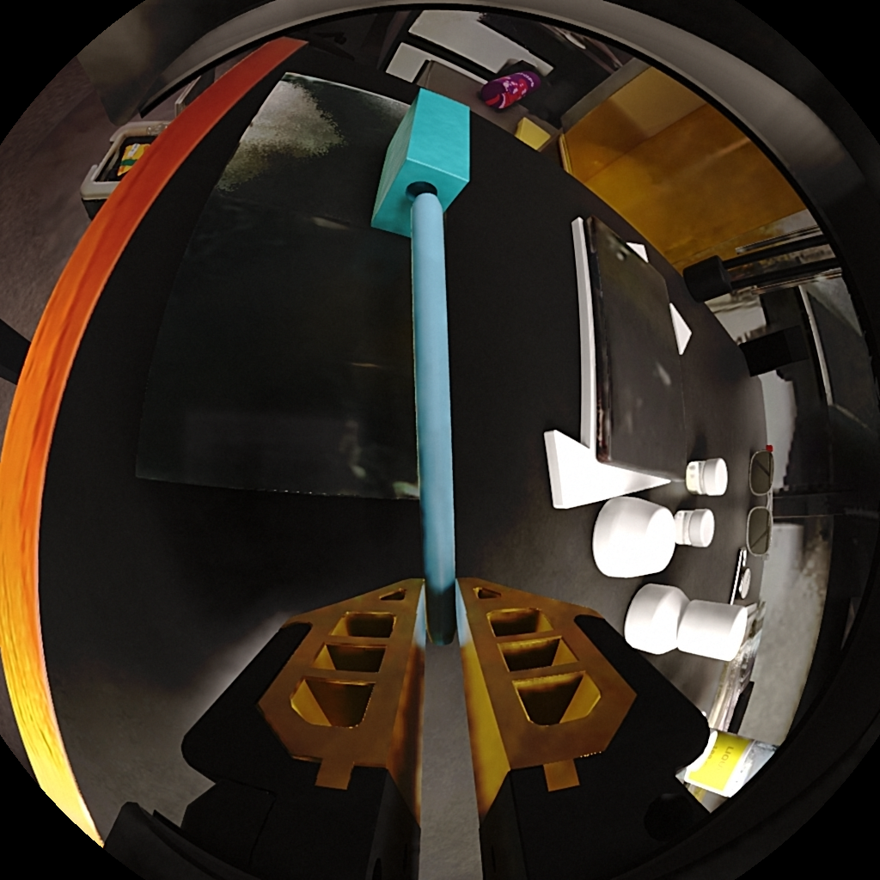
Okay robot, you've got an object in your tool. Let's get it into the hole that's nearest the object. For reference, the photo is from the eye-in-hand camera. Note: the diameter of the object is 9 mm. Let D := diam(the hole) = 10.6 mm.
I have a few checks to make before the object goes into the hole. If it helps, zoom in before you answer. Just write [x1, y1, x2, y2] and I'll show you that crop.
[360, 160, 540, 340]
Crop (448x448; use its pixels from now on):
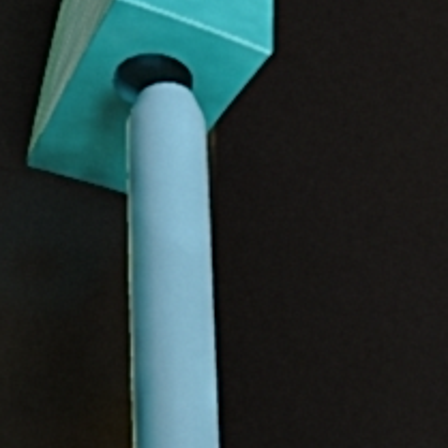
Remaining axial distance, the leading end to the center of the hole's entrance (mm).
9.8 mm
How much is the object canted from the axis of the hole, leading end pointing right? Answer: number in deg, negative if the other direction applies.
-5.5
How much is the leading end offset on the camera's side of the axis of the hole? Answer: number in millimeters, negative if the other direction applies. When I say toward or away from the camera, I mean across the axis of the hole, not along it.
+5.8
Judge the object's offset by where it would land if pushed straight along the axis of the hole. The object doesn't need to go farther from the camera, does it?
Yes, it does.
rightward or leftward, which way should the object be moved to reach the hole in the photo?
leftward
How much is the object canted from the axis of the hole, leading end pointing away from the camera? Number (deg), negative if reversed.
-5.4
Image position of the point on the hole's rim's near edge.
[156, 52]
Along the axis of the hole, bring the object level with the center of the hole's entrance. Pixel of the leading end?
[170, 51]
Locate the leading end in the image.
[165, 100]
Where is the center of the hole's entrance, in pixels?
[152, 81]
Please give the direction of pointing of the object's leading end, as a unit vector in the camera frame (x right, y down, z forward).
[-0.04, -1.00, 0.05]
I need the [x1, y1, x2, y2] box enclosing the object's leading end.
[132, 81, 197, 119]
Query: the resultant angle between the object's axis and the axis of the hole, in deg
7.7
